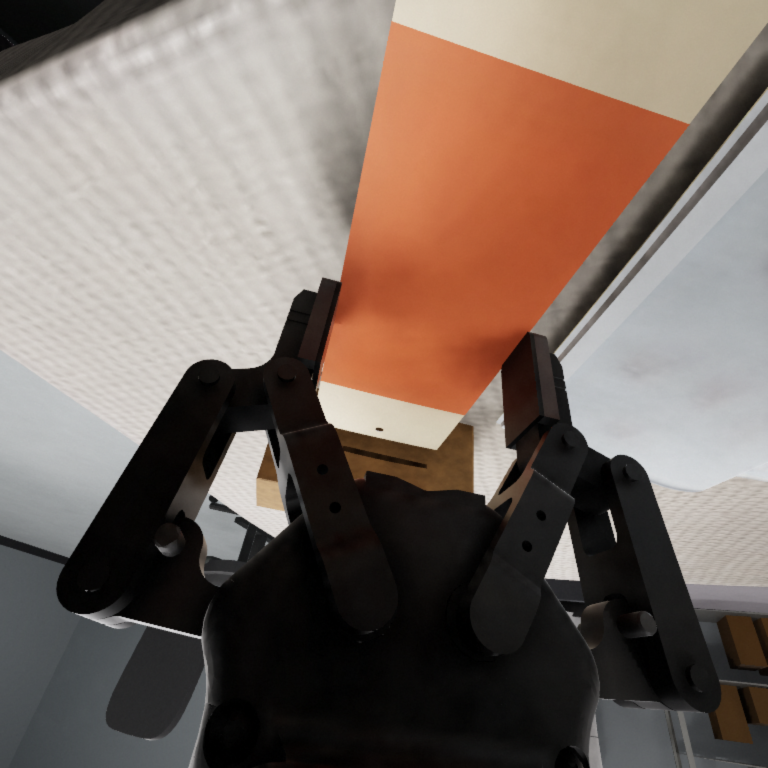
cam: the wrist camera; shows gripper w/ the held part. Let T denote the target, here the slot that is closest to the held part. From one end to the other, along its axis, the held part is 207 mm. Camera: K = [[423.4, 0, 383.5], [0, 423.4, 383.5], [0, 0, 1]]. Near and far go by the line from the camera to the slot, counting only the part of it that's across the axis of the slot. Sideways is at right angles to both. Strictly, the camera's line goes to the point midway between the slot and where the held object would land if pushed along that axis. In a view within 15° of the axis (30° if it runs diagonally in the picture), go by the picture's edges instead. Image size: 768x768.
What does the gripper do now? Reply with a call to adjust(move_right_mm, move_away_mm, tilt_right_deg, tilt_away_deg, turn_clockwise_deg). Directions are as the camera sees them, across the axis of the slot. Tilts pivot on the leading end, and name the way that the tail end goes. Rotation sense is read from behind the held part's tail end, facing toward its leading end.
adjust(-0.1, -3.0, 1, 0, 0)
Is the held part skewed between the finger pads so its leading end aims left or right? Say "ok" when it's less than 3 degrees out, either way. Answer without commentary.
ok
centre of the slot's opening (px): (366, 453)
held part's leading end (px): (375, 436)
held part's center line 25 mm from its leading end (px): (386, 412)
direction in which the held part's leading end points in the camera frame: [-0.23, 0.55, 0.80]
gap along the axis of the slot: 16.3 mm
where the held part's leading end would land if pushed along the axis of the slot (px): (369, 449)
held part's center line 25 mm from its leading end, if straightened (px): (387, 412)
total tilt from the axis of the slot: 1 degree
